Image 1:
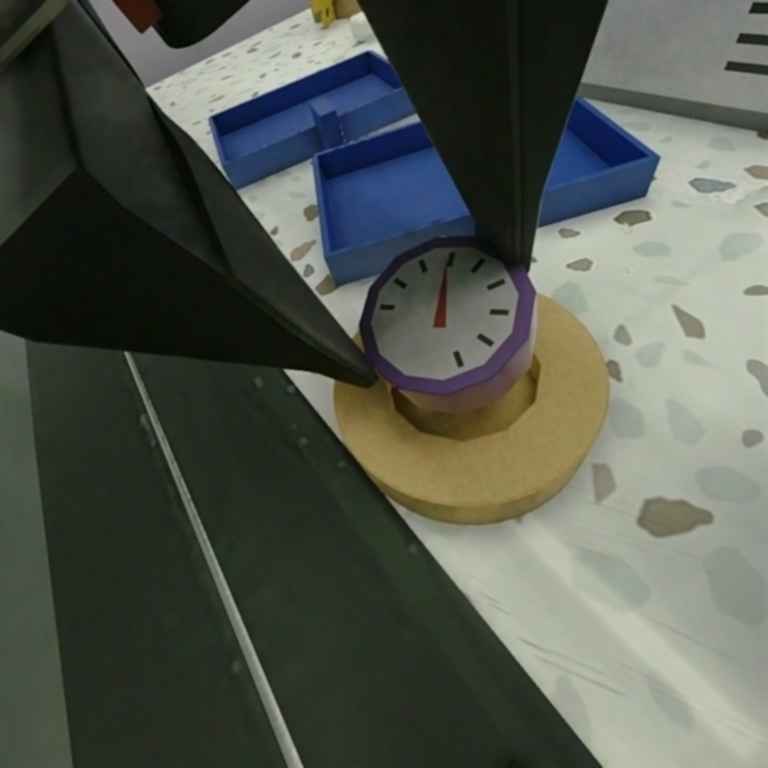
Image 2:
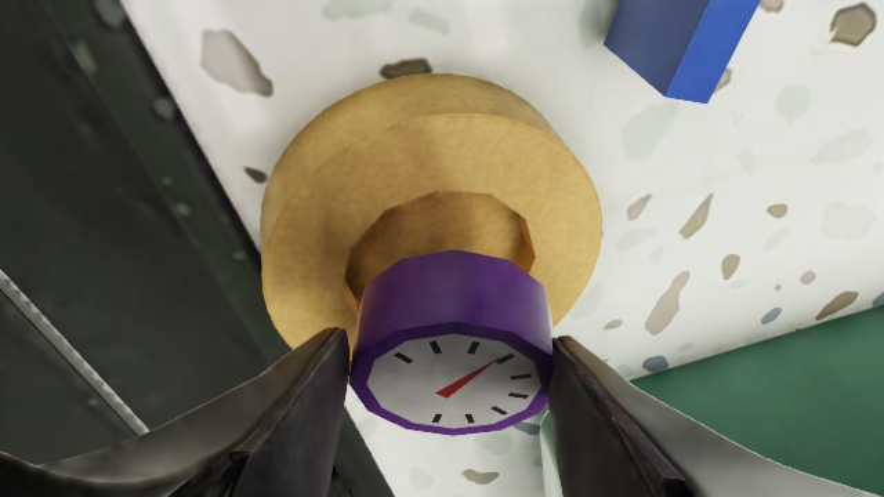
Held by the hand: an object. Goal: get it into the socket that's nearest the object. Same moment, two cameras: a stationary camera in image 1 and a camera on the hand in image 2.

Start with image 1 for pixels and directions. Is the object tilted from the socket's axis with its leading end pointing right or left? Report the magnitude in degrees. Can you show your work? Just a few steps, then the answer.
Leading end at (454, 340)
20 mm back along its center line: (439, 309)
If it were straight, that would be at (450, 292)
The difference has a component of 12.0 px left
At about 3.84 px/mm, that's 12.0 / 3.84 = 3.1 mm
Its tail end leans asin(3.1 / 20) = 9° that way, so its leading end points right
Answer: 9 degrees right
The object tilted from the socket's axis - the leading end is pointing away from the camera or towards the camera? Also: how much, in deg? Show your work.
If it were straight, the object would be seen about 40° from end-on
It's seen about 27° from end-on
Its tail end leans 40 - 27 = 13° towards the camera, so its leading end points away from the camera
Answer: 13 degrees away
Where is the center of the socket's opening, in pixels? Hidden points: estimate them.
(459, 371)
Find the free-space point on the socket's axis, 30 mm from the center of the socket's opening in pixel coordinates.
(454, 309)
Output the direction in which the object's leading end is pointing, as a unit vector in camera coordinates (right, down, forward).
[0.36, 0.31, 0.88]
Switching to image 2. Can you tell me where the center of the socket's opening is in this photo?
(441, 273)
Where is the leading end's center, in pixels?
(454, 315)
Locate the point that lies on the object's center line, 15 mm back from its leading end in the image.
(454, 366)
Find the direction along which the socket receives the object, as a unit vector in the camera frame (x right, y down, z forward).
[-0.23, -0.60, 0.76]
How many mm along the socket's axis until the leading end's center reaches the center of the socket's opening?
16.6 mm
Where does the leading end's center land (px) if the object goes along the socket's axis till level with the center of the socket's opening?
(438, 272)
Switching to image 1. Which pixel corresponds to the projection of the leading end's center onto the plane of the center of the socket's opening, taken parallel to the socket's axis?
(457, 371)
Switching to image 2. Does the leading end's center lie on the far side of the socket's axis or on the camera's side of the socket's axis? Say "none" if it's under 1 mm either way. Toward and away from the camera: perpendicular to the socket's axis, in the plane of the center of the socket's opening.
none
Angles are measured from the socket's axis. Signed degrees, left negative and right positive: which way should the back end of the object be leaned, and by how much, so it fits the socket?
+16°
